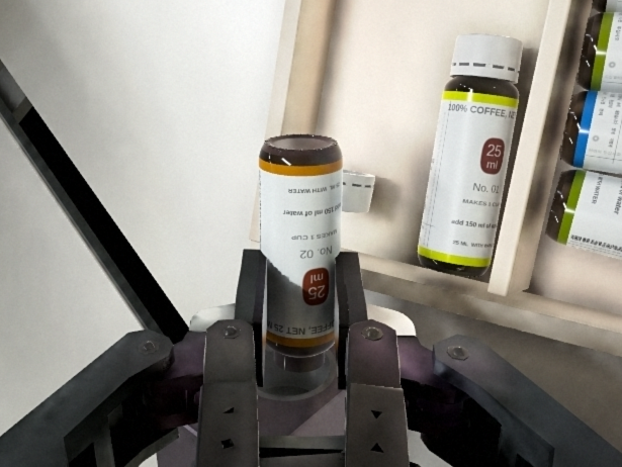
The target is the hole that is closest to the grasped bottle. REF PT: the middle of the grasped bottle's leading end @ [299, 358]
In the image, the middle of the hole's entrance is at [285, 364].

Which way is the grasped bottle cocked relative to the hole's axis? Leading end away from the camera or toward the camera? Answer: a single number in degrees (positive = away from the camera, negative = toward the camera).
-9

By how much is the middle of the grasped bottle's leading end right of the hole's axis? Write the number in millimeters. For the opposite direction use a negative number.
4.3

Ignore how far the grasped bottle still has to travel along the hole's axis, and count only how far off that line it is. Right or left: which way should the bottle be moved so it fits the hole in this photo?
left

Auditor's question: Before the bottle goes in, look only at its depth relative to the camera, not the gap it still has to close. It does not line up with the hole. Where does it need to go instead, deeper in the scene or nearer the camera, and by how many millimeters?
Deeper in the scene, 1.9 mm
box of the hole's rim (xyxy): [241, 336, 330, 396]
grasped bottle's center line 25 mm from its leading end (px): [299, 286]
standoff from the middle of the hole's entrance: 4.1 mm
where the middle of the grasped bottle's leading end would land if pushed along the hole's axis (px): [299, 369]
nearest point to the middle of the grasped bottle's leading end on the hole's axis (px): [285, 354]
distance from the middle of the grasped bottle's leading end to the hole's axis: 4.7 mm
